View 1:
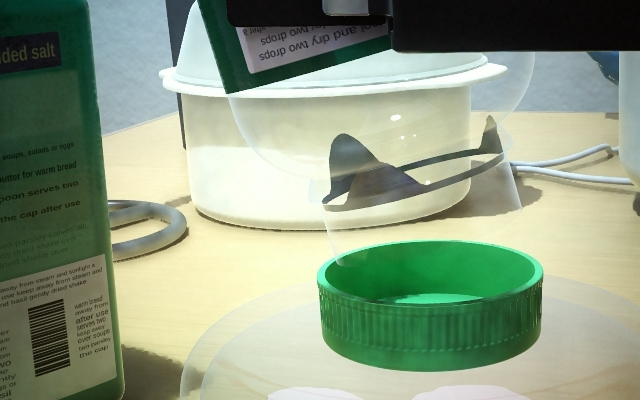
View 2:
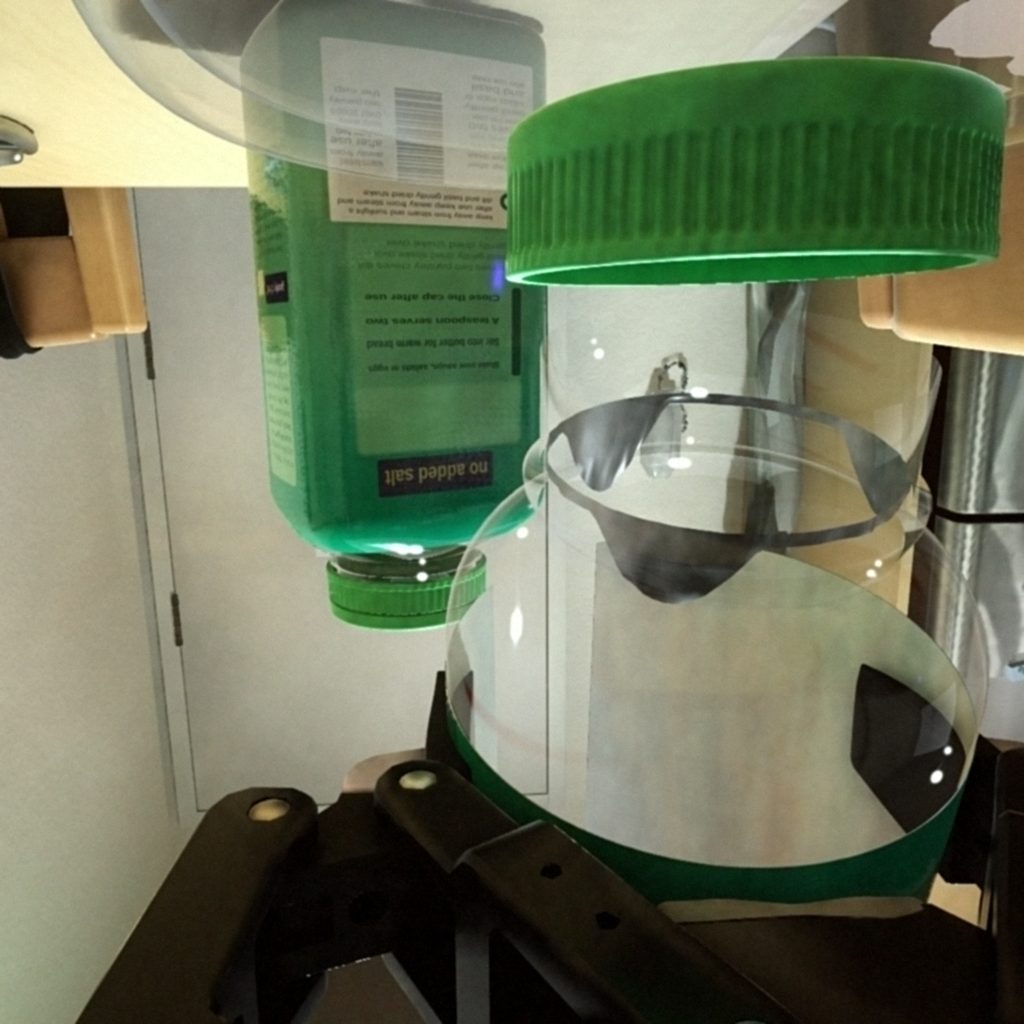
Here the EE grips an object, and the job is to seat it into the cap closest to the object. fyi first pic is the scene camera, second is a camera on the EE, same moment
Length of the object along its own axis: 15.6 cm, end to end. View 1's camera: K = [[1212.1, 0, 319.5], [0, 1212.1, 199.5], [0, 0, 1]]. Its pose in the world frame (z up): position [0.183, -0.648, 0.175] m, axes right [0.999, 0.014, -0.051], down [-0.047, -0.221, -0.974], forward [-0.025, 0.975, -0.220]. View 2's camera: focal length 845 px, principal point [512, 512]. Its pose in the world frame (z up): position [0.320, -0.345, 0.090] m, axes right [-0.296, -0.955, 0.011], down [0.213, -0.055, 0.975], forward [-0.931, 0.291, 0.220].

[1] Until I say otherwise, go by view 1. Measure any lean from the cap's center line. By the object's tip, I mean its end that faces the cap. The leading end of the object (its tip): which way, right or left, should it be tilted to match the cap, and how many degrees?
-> Left, 14°
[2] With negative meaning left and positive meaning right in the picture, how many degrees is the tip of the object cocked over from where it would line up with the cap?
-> 14°
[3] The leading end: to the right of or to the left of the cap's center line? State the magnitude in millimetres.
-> 0.2 mm right
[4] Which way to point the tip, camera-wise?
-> Away from the camera.
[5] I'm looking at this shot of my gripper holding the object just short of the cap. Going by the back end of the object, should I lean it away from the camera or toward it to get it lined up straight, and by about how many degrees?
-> Toward the camera, 4°
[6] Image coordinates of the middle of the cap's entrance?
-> [428, 271]
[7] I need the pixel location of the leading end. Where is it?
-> [428, 234]
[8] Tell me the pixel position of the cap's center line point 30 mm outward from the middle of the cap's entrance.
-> [425, 160]
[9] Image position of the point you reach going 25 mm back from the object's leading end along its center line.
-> [402, 143]
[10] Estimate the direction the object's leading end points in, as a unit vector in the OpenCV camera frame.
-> [0.29, 0.95, 0.13]
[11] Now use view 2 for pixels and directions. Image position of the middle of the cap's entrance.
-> [734, 269]
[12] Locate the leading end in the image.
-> [731, 348]
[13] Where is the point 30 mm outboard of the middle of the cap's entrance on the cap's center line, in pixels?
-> [724, 496]
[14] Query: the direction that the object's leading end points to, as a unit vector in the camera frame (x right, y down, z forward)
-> [-0.01, -0.89, -0.46]
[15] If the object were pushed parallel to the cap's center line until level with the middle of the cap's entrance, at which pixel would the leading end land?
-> [735, 269]
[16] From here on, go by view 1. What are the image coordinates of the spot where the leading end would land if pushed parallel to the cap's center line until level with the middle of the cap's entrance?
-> [429, 271]
